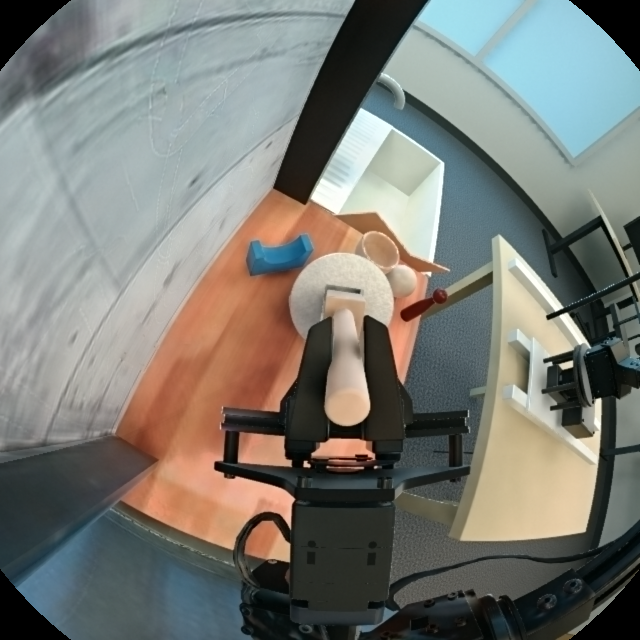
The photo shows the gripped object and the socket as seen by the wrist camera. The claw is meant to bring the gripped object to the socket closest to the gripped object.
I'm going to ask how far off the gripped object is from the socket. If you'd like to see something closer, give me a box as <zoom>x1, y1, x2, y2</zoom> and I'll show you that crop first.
<zoom>300, 250, 410, 360</zoom>
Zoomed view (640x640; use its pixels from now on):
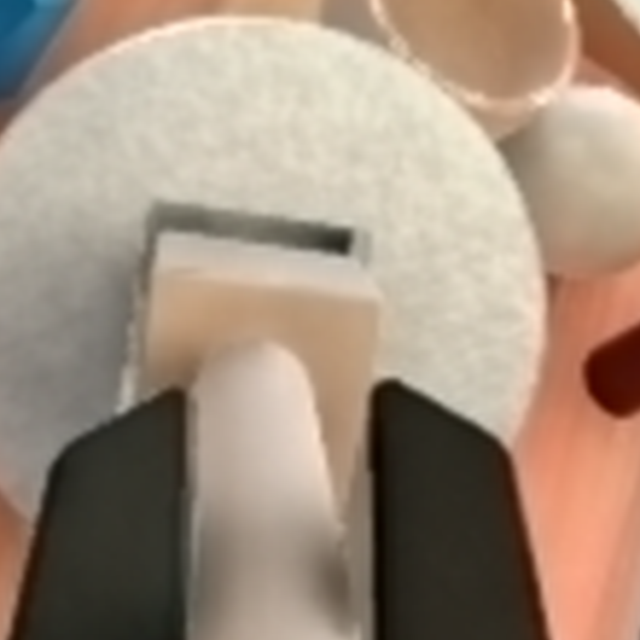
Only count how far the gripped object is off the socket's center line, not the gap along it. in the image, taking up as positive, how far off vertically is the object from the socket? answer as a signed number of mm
-2 mm
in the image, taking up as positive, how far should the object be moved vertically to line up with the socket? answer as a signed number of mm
+2 mm
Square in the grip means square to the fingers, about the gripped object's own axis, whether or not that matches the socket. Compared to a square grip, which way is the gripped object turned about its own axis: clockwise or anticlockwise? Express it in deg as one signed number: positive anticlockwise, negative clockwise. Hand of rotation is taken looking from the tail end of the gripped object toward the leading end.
-8
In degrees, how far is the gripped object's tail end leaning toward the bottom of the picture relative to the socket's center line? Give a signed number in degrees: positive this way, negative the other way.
-1
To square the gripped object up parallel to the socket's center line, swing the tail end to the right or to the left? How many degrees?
0°
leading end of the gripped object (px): [244, 341]
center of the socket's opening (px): [245, 325]
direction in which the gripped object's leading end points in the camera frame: [0.05, -0.23, 0.97]
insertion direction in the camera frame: [0.05, -0.24, 0.97]
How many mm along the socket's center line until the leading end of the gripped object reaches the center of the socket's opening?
Hard to tell from nearly end-on: probably 0 to 11 mm. A look from the side would help.
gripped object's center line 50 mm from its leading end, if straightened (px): [259, 440]
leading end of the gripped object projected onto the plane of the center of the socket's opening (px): [244, 339]
